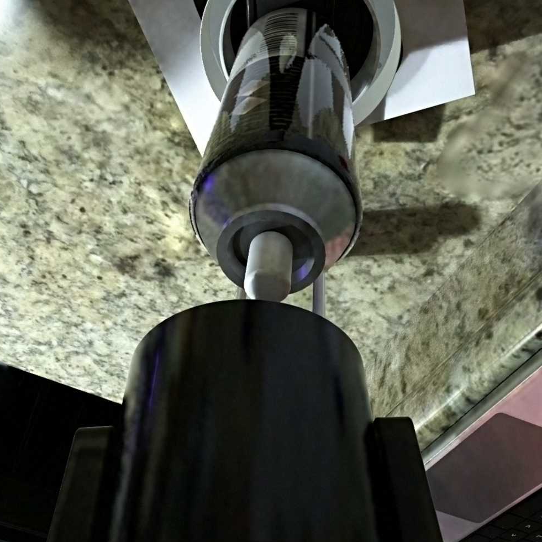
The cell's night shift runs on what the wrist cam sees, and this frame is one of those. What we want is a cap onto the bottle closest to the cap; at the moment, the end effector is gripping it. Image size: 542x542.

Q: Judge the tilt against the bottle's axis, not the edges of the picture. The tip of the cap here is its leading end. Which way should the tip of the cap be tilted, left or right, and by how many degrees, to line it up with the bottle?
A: Right, 5.4 degrees
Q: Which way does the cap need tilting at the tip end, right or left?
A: Right
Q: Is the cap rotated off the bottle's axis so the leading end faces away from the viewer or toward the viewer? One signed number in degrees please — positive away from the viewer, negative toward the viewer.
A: -1.2
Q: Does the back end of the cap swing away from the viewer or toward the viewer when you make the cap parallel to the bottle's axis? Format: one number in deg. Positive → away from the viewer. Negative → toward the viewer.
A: -1.2
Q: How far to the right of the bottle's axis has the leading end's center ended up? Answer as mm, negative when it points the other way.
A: -1.8
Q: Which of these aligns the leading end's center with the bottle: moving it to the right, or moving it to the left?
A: Right
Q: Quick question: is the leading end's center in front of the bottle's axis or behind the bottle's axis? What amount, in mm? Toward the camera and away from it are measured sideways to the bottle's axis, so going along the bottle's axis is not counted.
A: Behind, 3.5 mm
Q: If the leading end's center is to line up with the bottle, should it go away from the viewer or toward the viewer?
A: Toward
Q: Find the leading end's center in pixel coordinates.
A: (247, 381)
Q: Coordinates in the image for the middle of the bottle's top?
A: (266, 289)
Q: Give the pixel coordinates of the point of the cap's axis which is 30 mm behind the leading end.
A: (245, 514)
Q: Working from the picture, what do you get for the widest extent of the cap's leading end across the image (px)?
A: 234 px
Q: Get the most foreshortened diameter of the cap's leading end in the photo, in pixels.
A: 145 px
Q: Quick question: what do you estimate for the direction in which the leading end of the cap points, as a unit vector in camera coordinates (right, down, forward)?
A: [0.00, -0.66, 0.75]
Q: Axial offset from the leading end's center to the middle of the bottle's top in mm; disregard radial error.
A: 26.9 mm
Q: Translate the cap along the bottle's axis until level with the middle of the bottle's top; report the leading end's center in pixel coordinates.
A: (258, 299)
